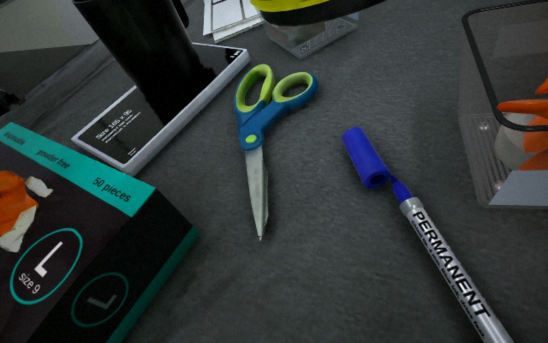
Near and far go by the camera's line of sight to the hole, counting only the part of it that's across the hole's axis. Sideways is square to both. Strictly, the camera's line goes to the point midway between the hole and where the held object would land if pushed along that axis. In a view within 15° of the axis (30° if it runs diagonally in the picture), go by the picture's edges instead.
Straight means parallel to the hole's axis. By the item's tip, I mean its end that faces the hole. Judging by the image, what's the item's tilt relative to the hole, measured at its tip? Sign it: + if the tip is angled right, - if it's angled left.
-1.5°

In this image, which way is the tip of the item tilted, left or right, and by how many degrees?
Left, 1.5 degrees

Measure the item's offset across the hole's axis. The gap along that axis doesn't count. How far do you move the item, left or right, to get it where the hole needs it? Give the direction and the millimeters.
9 mm left

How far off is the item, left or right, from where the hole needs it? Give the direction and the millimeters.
9 mm right
